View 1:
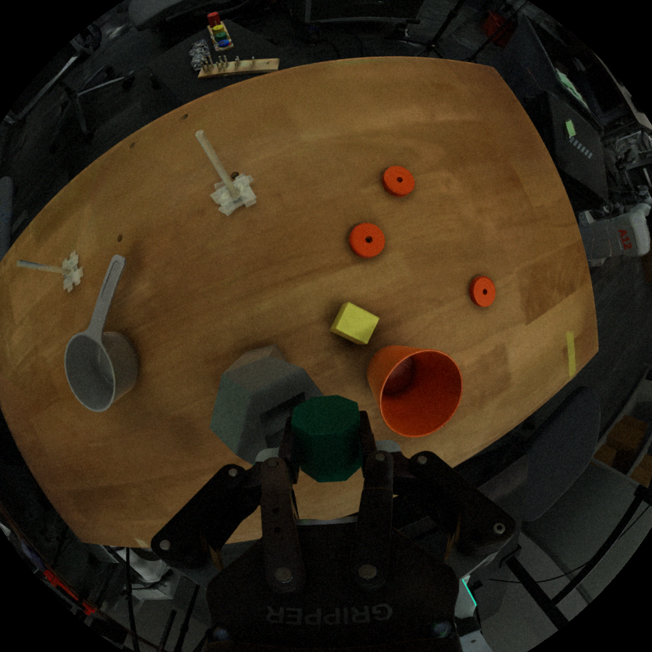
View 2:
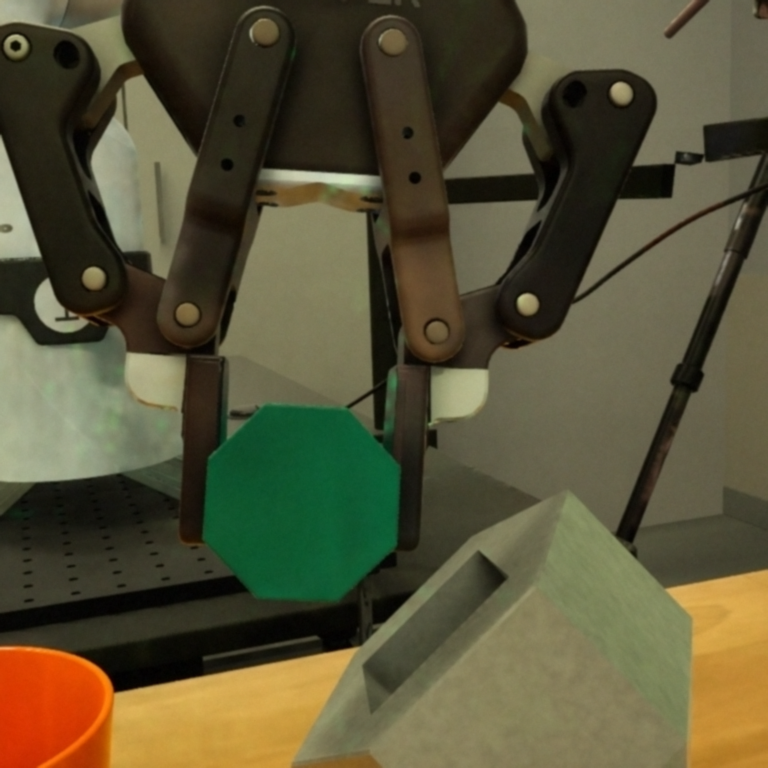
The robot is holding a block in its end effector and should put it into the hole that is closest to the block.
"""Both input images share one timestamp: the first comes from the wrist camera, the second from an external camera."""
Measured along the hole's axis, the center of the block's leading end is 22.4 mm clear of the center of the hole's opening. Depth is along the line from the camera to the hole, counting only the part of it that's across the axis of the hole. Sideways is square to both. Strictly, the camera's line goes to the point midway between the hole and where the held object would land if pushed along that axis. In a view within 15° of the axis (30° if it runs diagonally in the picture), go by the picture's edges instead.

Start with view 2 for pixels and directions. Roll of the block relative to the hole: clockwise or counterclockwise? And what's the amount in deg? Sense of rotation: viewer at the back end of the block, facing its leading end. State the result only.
Counterclockwise, 1°

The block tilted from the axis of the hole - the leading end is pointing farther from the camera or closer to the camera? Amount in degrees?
Farther, 1°

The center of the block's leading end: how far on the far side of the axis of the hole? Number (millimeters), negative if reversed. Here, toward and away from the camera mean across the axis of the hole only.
-10.4

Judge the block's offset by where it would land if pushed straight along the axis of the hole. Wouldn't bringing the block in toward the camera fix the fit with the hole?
No

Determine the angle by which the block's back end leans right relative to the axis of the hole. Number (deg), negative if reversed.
1

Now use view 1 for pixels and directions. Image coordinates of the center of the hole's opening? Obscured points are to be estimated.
(287, 425)

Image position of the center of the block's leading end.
(307, 426)

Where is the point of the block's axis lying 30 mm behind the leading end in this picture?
(343, 445)

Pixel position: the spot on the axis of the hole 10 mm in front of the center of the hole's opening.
(296, 431)

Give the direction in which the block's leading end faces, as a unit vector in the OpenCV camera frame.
[-0.71, -0.12, 0.69]

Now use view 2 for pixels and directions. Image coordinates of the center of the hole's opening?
(429, 624)

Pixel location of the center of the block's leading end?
(361, 559)

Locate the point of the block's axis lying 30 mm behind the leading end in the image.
(264, 455)

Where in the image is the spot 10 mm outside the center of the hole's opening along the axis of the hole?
(398, 592)

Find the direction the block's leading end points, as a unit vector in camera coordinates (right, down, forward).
[0.68, 0.74, 0.04]

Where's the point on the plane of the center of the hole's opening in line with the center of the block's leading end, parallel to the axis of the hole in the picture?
(435, 635)

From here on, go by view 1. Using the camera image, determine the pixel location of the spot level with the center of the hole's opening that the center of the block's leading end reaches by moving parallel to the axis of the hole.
(285, 414)
